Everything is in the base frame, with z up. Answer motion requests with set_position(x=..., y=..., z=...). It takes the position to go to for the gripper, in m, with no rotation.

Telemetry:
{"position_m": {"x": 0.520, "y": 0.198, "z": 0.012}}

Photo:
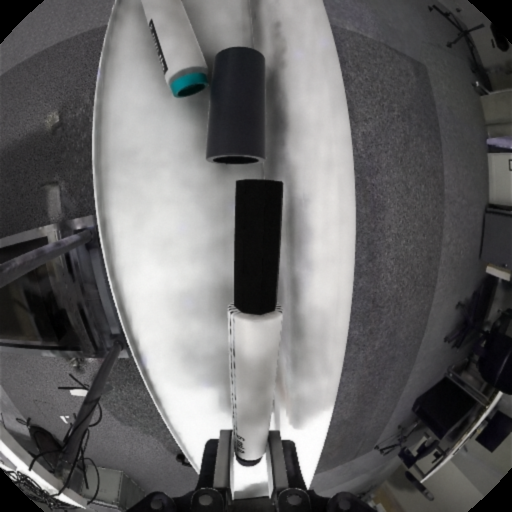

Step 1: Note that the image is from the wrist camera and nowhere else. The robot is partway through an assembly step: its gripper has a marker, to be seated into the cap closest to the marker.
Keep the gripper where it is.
set_position(x=0.520, y=0.198, z=0.012)
